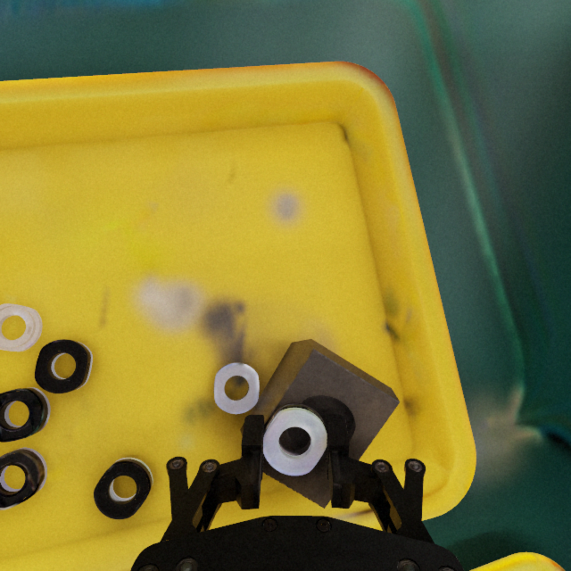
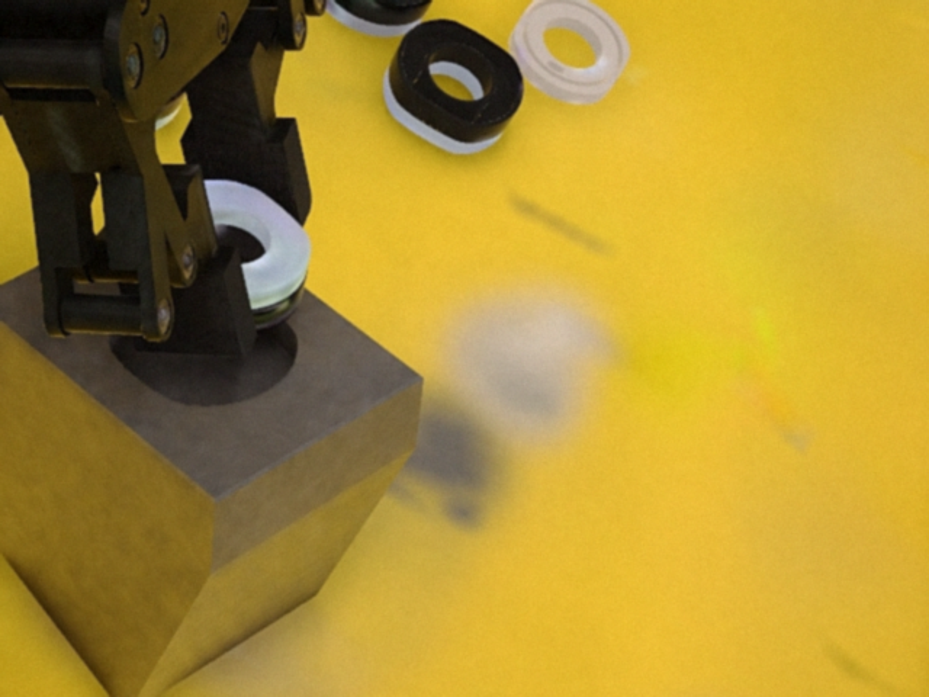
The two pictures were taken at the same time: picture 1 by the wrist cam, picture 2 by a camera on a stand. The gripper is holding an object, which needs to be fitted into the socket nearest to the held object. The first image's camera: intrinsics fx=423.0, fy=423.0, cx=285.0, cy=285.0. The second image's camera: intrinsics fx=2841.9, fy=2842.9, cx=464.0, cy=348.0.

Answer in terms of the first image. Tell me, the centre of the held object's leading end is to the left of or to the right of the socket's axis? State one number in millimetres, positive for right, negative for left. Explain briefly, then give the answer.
Leading end at [294, 434], socket at [320, 428]
Gap along the axis ≈ 3.5 mm
Pushed straight in, it lands at [294, 430]
Its miss has a component of 26.4 px left
Scale that way ≈ 2.28 px/mm
Offset = 26.4 / 2.28 = 11.6 mm
Final answer: -11.6
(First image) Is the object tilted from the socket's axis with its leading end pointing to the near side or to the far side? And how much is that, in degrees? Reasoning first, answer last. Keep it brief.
If it were straight, the object would be seen about 28° from end-on
It's seen about 21° from end-on
Its back end leans 28 - 21 = 7° to the near side, so its leading end points to the far side
Final answer: 7° to the far side
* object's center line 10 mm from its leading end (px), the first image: [295, 443]
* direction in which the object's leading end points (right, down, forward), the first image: [0.00, -0.03, 1.00]
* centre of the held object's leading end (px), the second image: [219, 279]
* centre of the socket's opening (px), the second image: [203, 341]
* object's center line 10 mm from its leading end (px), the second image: [229, 234]
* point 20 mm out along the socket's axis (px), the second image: [207, 246]
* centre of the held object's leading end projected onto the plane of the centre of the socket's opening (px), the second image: [219, 295]
